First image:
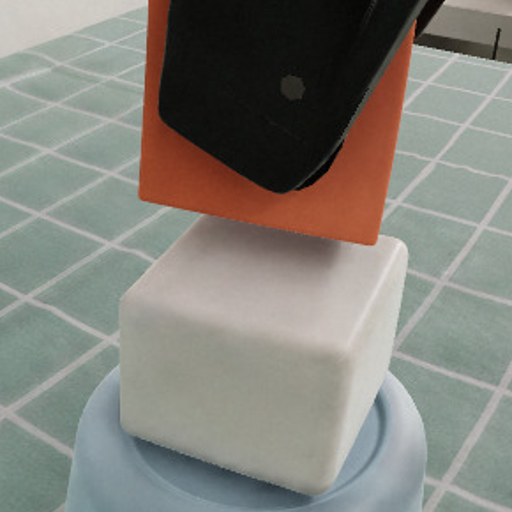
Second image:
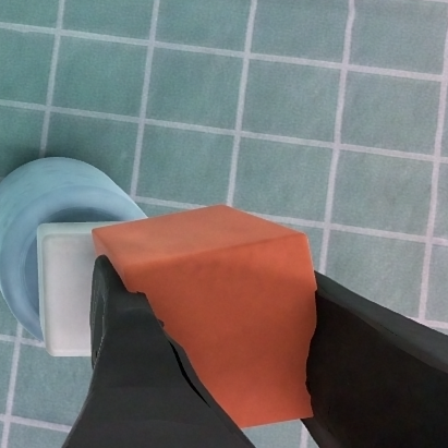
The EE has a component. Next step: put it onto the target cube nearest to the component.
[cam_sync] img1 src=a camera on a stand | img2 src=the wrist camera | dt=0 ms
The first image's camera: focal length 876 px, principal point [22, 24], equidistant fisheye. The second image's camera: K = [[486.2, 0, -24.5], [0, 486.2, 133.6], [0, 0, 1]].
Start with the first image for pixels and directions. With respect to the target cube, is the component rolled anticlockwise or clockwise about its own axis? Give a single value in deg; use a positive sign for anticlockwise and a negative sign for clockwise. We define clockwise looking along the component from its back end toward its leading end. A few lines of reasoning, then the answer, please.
Across its leading end, its midline runs from [171, 152] to [385, 191]
Matched to the target cube, that would run from [178, 144] to [382, 199]
So it's rolled about 10° anticlockwise
Answer: 10

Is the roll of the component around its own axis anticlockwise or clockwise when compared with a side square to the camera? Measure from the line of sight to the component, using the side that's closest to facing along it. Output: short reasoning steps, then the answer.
Across its leading end, its midline runs from [171, 152] to [385, 191]
Square to the camera, that would run from [168, 158] to [386, 184]
So it's rolled about 7° clockwise
Answer: Clockwise

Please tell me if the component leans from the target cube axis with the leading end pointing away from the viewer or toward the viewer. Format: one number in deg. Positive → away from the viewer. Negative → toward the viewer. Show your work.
If it were straight, the component would be seen about 63° from end-on
It's seen about 63° from end-on
Its back end leans 63 - 63 = 0°
Answer: 0

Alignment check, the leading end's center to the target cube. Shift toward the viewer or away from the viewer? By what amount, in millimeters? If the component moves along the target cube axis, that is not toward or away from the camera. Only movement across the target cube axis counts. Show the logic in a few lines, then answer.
The first image: leading end at [277, 171], target cube at [273, 265]
The second image: leading end at [169, 280], target cube at [104, 296]
Let g be the gap along the axis, d the offset away from the first image's camera, and s the offset to the right in the first image
s ≈ -0.4 mm
In the first image it looks 14.7 mm out along the axis: 0.84 g + 0.54 d = 14.7
In the second image it looks 16.2 mm across the axis (right is positive): 0.97 d - 0.25 s = 16.2
Solving: g = 6.8 mm, d = 16.6 mm
Answer: Toward, 16.6 mm
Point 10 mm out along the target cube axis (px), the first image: [277, 204]
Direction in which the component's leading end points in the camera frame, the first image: [0.00, 0.95, 0.32]
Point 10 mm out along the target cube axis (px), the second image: [112, 307]
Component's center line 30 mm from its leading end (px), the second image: [221, 329]
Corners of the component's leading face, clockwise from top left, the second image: [90, 228], [223, 202], [248, 333], [116, 357]
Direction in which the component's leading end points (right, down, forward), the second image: [0.05, -0.02, 1.00]
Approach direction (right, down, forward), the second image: [0.06, 0.04, 1.00]
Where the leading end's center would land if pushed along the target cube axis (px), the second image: [160, 274]
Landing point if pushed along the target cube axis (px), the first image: [274, 209]

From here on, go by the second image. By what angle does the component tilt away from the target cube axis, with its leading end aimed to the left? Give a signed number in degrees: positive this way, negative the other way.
1
